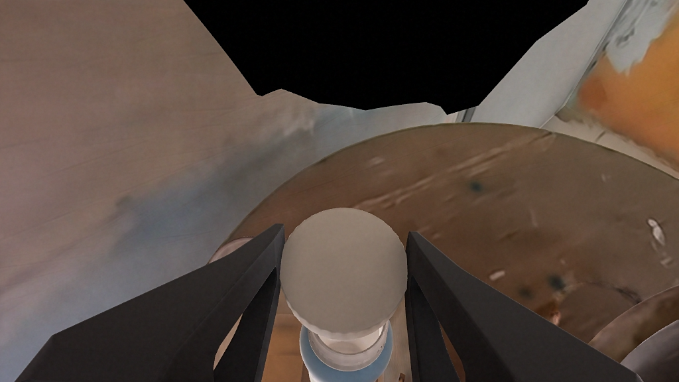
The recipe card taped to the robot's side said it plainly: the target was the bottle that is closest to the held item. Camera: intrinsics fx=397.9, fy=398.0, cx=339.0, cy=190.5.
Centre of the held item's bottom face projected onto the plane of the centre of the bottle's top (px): (340, 319)
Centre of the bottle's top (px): (348, 315)
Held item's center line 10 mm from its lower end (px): (343, 268)
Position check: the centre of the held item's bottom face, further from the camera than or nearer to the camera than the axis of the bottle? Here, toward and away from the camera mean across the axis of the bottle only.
Nearer
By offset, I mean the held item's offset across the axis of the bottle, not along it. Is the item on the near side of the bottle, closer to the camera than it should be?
Yes
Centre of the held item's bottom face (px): (343, 277)
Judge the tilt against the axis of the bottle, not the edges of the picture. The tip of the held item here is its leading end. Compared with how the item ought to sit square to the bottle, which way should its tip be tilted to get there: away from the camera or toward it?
Toward it
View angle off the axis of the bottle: 17°
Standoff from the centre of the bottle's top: 48 mm
